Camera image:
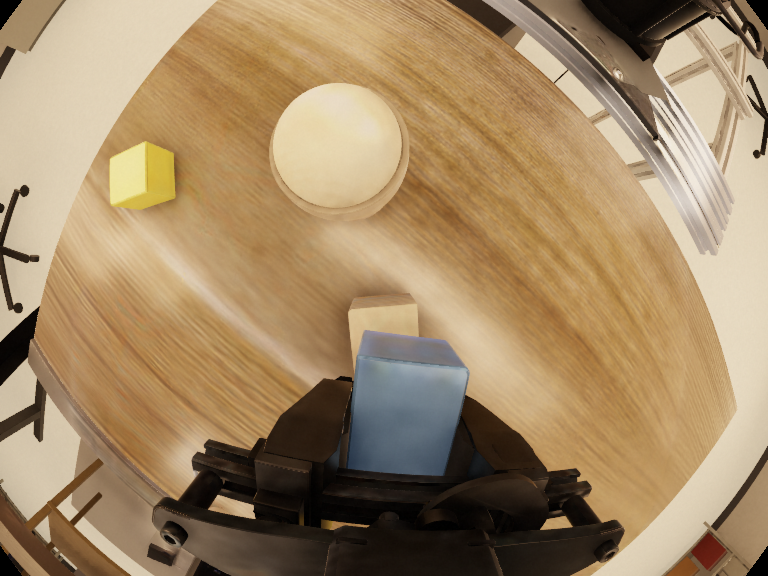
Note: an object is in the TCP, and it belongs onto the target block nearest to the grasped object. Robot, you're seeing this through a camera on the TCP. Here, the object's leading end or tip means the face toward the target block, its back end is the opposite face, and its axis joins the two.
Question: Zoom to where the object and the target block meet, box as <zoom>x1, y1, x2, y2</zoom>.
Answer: <zoom>220, 220, 520, 520</zoom>
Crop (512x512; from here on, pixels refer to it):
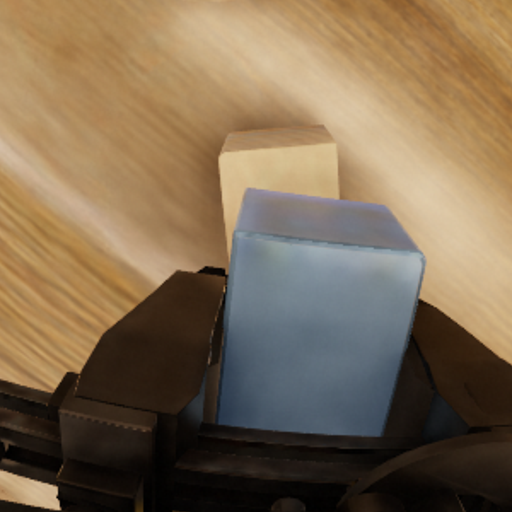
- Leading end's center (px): [299, 328]
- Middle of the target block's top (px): [285, 261]
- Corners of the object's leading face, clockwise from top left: [245, 186], [392, 204], [343, 438], [217, 427]
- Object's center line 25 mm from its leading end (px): [303, 392]
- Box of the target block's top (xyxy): [216, 141, 345, 362]
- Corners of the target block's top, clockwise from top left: [216, 150], [338, 141], [345, 354], [239, 362]
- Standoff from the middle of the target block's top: 26.2 mm
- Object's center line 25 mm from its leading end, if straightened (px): [306, 396]
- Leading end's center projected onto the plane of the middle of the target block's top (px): [293, 278]
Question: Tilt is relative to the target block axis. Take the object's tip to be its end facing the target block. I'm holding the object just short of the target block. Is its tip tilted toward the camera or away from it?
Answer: Away from the camera.
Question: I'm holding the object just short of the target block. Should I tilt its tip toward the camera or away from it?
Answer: Toward the camera.
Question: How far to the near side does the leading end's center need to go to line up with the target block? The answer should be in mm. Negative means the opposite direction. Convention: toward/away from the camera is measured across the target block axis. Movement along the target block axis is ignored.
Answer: 5.2
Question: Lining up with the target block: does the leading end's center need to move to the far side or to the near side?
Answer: Near side
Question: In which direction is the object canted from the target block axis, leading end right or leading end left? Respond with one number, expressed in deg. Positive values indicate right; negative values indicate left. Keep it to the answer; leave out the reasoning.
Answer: 1
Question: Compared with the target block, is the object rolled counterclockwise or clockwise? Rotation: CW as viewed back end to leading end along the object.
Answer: Clockwise
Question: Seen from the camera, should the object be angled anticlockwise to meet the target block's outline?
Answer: Yes
